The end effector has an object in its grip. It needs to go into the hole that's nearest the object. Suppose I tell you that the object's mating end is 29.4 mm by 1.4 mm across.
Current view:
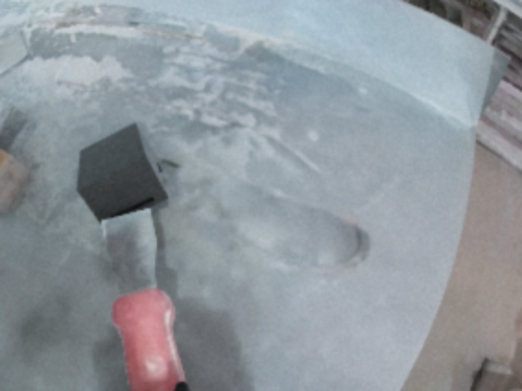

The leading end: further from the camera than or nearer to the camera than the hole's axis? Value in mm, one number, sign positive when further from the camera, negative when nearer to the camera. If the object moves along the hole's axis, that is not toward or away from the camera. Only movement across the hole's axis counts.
-6

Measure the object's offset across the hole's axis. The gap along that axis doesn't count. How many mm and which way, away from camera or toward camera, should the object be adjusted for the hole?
6 mm away from the camera.

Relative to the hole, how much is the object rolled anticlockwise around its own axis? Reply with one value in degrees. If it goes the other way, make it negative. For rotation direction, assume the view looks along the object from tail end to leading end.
-11.4

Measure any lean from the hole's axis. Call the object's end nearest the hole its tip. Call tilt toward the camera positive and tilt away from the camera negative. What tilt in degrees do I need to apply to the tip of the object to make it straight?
-9.7°

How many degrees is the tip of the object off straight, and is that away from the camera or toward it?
9.7°, toward the camera

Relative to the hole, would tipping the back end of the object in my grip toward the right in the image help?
No

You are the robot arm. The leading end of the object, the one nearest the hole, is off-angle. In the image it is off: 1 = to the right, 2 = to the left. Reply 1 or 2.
2
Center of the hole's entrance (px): (131, 208)
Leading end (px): (125, 214)
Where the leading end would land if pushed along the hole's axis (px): (123, 201)
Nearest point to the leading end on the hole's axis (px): (133, 222)
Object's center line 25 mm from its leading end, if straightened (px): (129, 242)
